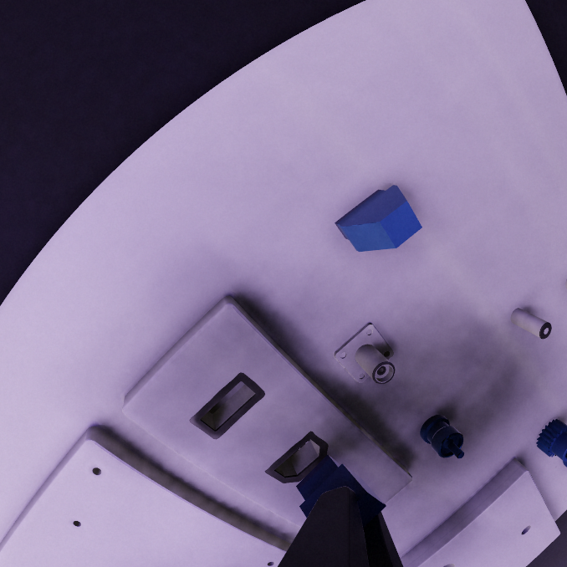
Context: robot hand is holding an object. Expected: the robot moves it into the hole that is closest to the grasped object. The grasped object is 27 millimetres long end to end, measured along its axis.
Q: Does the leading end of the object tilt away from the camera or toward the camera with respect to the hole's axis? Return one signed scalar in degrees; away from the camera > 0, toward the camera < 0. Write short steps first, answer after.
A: If it were straight, the object would be seen about 46° from end-on
It's seen about 44° from end-on
Its tail end leans 46 - 44 = 2° toward the camera, so its leading end points away from the camera
Answer: 2

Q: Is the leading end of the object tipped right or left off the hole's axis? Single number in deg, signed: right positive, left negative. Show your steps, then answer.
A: Leading end at [318, 475]
10 mm back along its center line: [330, 491]
If it were straight, that would be at [328, 493]
The difference has a component of 3.2 px right
At about 2.9 px/mm, that's 3.2 / 2.9 = 1.1 mm
Its tail end leans asin(1.1 / 10) = 6° that way, so its leading end points left
Answer: -6

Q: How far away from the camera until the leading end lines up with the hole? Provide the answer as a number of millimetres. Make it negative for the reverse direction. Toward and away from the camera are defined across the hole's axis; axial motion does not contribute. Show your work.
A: Leading end at [318, 475], hole at [300, 460]
Gap along the axis ≈ 8.5 mm
Pushed straight in, it lands at [311, 460]
Its miss has a component of 4.5 px away from the camera
Scale that way ≈ 1.93 px/mm
Offset = 4.5 / 1.93 = 2.3 mm
Answer: -2.3

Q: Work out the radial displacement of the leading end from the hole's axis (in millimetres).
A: 4.3 mm

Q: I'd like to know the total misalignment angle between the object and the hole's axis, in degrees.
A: 7 deg
